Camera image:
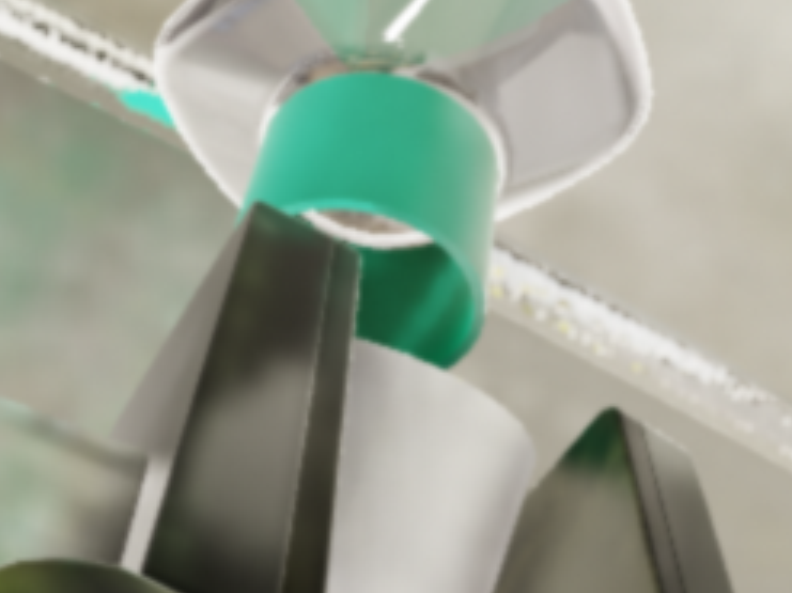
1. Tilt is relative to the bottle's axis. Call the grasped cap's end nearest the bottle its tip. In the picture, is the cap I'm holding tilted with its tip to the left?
No
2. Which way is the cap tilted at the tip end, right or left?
Right
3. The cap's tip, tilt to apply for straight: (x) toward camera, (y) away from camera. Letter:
y
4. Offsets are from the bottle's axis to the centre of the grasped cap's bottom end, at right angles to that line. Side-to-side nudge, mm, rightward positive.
-3 mm
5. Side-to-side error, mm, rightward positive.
3 mm
